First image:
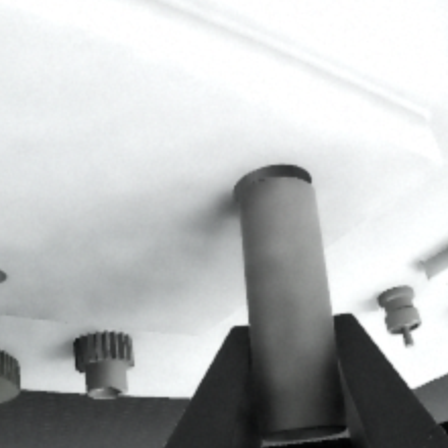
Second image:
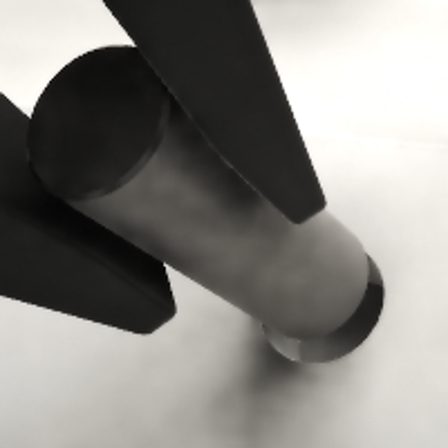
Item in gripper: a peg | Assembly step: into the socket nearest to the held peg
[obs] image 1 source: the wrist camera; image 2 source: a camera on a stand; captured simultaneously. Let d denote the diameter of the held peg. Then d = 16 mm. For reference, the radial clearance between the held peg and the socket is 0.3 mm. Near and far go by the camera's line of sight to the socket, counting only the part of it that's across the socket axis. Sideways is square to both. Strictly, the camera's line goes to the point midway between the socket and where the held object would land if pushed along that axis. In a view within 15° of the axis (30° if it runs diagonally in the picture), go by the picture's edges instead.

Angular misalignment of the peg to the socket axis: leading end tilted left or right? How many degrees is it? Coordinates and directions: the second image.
Right, 6°
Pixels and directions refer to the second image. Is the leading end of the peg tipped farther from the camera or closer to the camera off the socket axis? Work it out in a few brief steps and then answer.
Leading end at [311, 279]
30 mm back along its center line: [195, 194]
If it were straight, that would be at [212, 169]
The difference has a component of 5.9 px closer to the camera
At about 7.33 px/mm, that's 5.9 / 7.33 = 0.8 mm
Its rear end leans asin(0.8 / 30) = 2° that way, so its leading end points farther from the camera
Final answer: Farther
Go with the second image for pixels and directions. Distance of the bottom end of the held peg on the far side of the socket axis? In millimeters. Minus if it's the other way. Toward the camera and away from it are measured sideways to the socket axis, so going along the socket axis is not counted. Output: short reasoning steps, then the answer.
The second image: leading end at [311, 279], socket at [321, 301]
The first image: leading end at [276, 194], socket at [272, 188]
Let g be the gap along the axis, d the offset away from the second image's camera, and s the offset to the right in the second image
s ≈ 0.9 mm
In the second image it looks 2.8 mm out along the axis: 0.52 g + 0.86 d = 2.8
In the first image it looks 1.6 mm out along the axis: 0.85 g - 0.52 d - 0.1 s = 1.6
Solving: g = 2.9 mm, d = 1.5 mm
Final answer: 1.5
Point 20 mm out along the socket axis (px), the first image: [291, 272]
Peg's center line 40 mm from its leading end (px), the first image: [298, 386]
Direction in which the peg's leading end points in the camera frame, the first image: [-0.11, -0.89, 0.44]
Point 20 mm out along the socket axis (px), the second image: [260, 235]
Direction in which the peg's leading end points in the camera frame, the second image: [0.41, 0.31, 0.86]
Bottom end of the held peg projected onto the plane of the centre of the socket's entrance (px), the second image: [319, 288]
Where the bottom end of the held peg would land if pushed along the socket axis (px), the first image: [274, 183]
